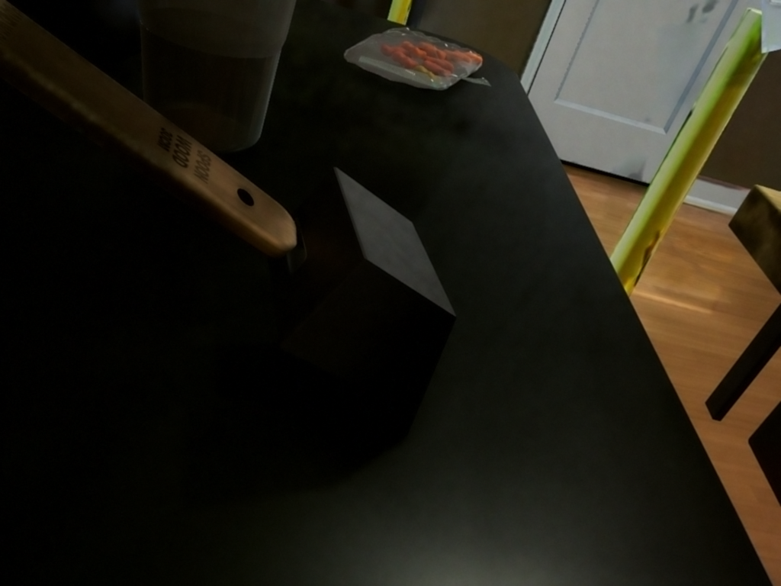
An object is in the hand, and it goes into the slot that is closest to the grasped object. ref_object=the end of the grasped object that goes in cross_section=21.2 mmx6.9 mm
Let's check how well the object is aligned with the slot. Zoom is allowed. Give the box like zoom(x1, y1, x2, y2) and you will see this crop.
zoom(60, 0, 420, 360)
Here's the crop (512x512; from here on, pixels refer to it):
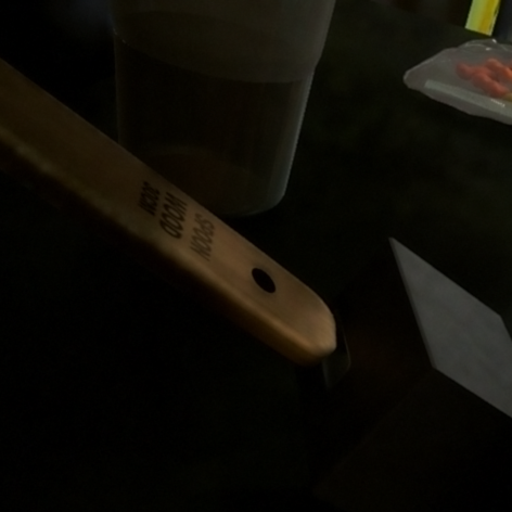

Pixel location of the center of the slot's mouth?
(332, 348)

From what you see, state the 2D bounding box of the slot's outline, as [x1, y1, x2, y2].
[316, 309, 350, 390]

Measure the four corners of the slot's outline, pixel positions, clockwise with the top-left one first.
(337, 309), (350, 365), (326, 390), (316, 333)

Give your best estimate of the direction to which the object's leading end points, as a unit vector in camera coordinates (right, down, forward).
[0.65, 0.49, 0.58]

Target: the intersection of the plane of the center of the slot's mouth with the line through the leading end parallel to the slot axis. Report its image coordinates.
(332, 347)

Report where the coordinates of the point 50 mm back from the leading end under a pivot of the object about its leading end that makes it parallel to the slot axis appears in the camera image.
(112, 213)

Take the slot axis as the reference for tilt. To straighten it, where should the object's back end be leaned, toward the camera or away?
It should be leaned away from the camera.

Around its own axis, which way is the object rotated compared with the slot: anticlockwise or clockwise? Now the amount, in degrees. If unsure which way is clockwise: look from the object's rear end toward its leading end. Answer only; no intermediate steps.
Clockwise, 8.1°

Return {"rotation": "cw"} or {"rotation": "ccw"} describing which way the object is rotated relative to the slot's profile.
{"rotation": "cw"}

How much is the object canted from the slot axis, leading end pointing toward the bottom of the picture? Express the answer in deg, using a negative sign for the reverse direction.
+4.0
